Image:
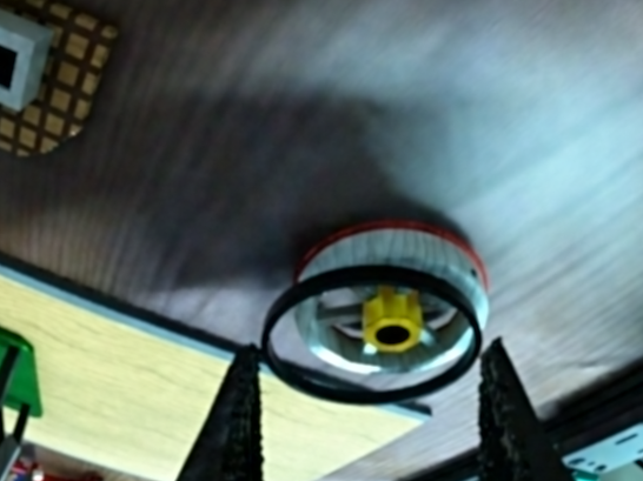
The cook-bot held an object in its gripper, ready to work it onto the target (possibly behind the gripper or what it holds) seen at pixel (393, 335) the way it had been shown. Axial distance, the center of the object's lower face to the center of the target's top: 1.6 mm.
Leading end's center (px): x=371, y=341
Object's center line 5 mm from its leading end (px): x=371, y=354
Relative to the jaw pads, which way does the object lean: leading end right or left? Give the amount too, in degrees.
0°
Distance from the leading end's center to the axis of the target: 7.3 mm
